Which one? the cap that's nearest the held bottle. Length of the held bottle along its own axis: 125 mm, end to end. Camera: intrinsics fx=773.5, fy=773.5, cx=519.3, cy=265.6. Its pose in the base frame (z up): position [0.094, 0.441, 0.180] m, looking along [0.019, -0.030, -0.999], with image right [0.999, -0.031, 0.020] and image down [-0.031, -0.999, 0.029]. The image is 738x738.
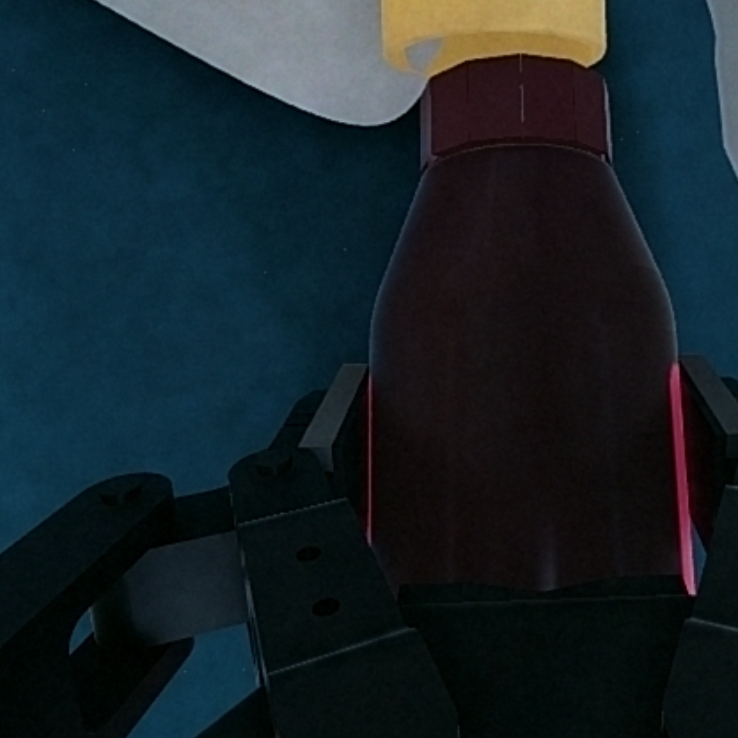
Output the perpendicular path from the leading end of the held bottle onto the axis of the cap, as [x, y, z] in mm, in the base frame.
[-3.7, 0.0, 2.2]
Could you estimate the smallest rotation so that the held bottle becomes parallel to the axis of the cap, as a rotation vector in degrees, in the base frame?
[13, 0, 0]
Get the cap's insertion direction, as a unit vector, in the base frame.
[0.00, 1.00, 0.00]
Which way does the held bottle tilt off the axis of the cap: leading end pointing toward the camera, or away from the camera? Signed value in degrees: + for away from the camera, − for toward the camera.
+13
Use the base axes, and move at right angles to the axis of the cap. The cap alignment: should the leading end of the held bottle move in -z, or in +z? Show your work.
Move right ≈ -3.6 mm, along [1.00, 0.00, 0.01]
Move away from the camera ≈ -2.2 mm, along [0.01, 0.00, -1.00]
z: -3.6 × 0.01 + -2.2 × -1.0 = 2.2 mm
=> +z
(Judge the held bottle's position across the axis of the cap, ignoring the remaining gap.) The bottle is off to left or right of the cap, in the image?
Right
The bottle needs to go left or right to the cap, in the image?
Left
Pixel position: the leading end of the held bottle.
(514, 96)
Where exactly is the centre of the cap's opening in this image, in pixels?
(495, 59)
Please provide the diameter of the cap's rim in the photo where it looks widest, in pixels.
198 px
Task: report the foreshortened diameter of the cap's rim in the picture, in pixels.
48 px
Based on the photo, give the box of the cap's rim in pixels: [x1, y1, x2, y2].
[396, 31, 594, 80]
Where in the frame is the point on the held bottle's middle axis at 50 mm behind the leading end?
(523, 349)
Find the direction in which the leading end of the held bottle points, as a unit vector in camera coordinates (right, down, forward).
[-0.03, -0.98, 0.19]
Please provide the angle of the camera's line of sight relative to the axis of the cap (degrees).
77 deg
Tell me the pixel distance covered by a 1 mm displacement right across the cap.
5.1
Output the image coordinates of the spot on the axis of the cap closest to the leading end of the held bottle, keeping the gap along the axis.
(496, 95)
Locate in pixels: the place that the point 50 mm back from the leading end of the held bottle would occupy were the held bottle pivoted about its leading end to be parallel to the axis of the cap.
(522, 348)
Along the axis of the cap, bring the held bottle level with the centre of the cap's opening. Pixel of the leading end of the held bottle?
(513, 61)
